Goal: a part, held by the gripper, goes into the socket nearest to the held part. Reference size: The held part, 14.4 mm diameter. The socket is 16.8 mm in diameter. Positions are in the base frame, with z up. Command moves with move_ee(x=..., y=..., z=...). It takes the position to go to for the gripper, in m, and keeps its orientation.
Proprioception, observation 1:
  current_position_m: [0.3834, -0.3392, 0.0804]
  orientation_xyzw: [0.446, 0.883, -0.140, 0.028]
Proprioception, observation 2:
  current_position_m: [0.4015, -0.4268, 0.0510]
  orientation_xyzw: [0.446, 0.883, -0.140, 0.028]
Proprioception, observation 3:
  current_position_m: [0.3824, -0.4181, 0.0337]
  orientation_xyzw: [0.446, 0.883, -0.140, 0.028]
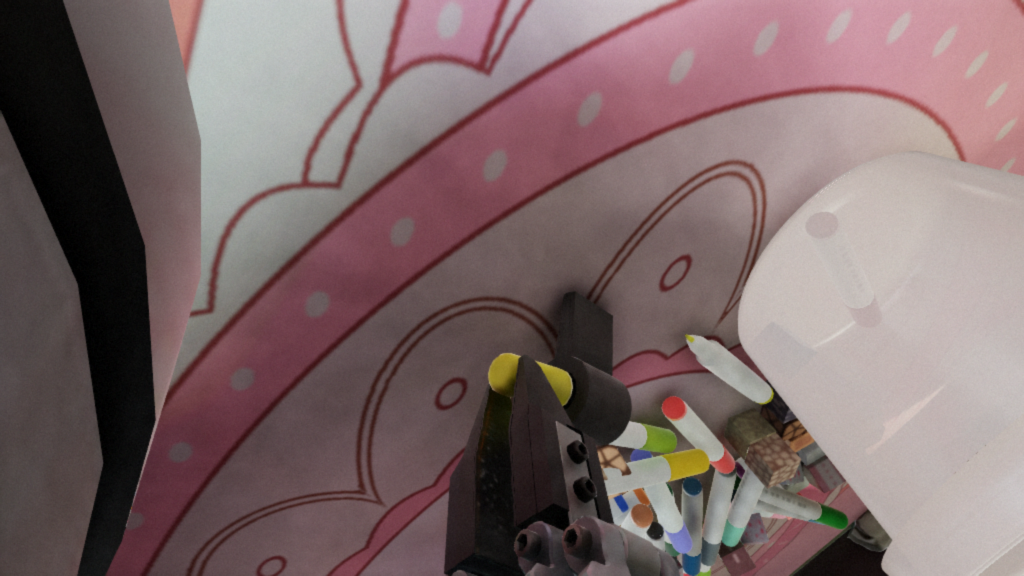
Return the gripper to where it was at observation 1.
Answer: move_ee(x=0.3834, y=-0.3392, z=0.0804)
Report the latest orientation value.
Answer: [0.446, 0.883, -0.140, 0.028]
